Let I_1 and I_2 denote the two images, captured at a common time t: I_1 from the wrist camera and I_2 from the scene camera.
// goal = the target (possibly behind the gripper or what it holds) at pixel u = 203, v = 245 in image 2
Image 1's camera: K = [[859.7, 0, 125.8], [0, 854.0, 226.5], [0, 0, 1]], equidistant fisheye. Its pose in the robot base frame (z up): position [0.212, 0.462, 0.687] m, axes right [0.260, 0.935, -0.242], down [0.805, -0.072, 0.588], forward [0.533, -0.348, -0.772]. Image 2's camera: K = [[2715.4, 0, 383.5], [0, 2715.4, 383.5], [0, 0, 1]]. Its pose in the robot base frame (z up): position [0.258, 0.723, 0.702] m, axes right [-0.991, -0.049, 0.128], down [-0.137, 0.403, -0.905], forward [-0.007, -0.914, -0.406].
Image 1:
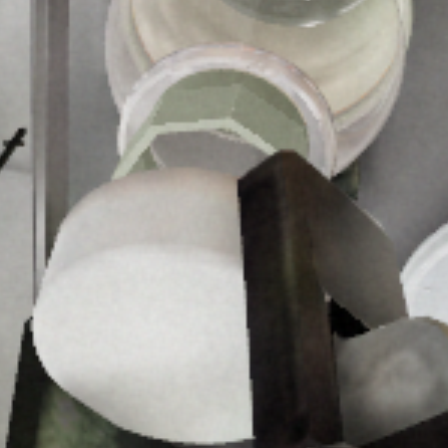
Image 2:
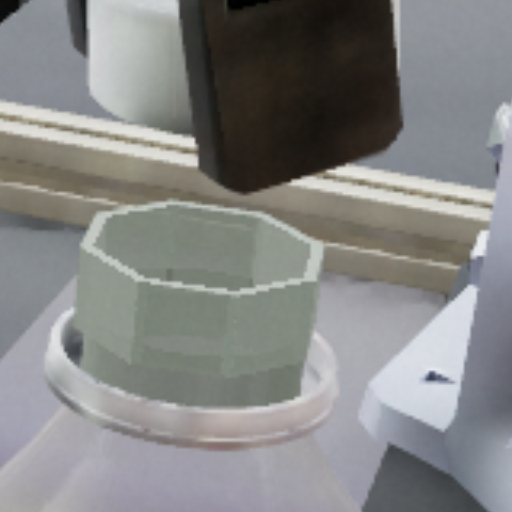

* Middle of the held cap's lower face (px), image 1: x=192, y=276
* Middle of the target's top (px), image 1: x=209, y=203
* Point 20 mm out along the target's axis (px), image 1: x=183, y=292
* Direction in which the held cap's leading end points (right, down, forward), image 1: [0.18, -0.65, 0.74]
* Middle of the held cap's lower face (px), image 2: x=244, y=86
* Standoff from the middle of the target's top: 20.3 mm
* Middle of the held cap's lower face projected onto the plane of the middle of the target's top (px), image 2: x=225, y=254
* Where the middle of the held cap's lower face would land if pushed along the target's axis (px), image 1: x=218, y=186
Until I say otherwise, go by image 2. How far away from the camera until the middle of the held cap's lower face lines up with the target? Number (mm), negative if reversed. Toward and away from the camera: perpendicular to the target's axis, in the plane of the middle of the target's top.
2.0
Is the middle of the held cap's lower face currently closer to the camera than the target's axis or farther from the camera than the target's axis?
Closer
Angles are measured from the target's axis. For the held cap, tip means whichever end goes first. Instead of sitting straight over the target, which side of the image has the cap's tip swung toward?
Right
